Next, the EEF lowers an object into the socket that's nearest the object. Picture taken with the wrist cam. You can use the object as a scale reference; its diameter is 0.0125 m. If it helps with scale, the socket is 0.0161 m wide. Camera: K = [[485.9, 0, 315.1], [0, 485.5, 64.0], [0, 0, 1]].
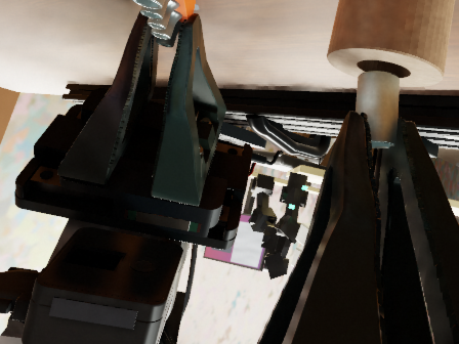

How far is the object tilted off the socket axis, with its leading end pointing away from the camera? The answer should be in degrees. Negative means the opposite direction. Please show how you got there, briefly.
Leading end at (378, 77)
20 mm back along its center line: (374, 143)
If it were straight, that would be at (366, 142)
The difference has a component of 0.4 px towards the camera
At about 0.48 px/mm, that's 0.4 / 0.48 = 0.8 mm
Its back end leans asin(0.8 / 20) = 2° that way, so its leading end points away from the camera
Answer: +2
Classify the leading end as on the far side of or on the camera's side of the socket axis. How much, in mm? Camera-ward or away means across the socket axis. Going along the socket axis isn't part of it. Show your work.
Leading end at (378, 77), socket at (383, 69)
Gap along the axis ≈ 2.0 mm
Pushed straight in, it lands at (379, 70)
Its miss has a component of 2.1 px away from the camera
Scale that way ≈ 0.95 px/mm
Offset = 2.1 / 0.95 = 2.2 mm
Answer: Far side, 2.2 mm
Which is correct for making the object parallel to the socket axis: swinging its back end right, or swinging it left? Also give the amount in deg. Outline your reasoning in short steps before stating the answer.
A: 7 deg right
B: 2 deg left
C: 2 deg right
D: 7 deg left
Leading end at (378, 77)
20 mm back along its center line: (374, 143)
If it were straight, that would be at (366, 142)
The difference has a component of 8.3 px right
At about 3.51 px/mm, that's 8.3 / 3.51 = 2.4 mm
Its back end leans asin(2.4 / 20) = 7° that way, so its leading end points left
Answer: D
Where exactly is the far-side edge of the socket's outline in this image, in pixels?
(382, 76)
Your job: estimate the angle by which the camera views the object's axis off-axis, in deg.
72 deg
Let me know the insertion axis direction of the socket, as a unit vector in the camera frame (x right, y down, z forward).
[0.21, -0.94, 0.27]
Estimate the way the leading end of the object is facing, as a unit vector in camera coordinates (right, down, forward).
[0.10, -0.94, 0.32]
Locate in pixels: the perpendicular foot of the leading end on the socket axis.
(382, 75)
